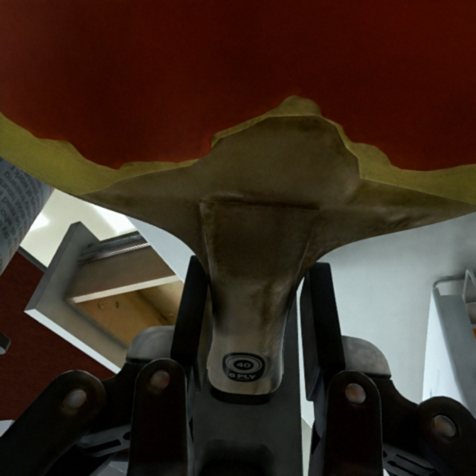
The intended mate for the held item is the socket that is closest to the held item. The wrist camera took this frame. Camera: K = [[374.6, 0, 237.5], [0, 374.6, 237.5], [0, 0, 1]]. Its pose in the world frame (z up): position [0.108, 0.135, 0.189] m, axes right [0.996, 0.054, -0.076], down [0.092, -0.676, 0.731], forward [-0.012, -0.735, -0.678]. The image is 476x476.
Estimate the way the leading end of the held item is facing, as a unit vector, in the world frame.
[0.01, -1.00, -0.03]
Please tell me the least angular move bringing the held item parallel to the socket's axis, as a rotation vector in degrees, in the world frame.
[-2, 0, -1]
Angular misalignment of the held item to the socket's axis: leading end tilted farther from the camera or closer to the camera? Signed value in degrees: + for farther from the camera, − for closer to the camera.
2
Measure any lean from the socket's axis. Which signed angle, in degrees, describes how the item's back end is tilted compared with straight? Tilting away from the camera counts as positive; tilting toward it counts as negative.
-2°
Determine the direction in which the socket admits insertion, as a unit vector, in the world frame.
[0.00, -1.00, 0.00]
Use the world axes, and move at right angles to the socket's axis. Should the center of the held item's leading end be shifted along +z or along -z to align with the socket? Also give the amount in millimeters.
3.8 mm -z
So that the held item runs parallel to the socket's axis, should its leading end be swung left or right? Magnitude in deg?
1° left
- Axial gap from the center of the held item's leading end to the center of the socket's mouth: 20.3 mm
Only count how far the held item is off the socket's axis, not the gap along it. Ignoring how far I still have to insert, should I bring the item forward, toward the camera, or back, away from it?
I should bring it back.
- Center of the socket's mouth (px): (242, 376)
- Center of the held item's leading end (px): (245, 366)
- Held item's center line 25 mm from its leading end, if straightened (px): (249, 339)
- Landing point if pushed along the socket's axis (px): (242, 384)
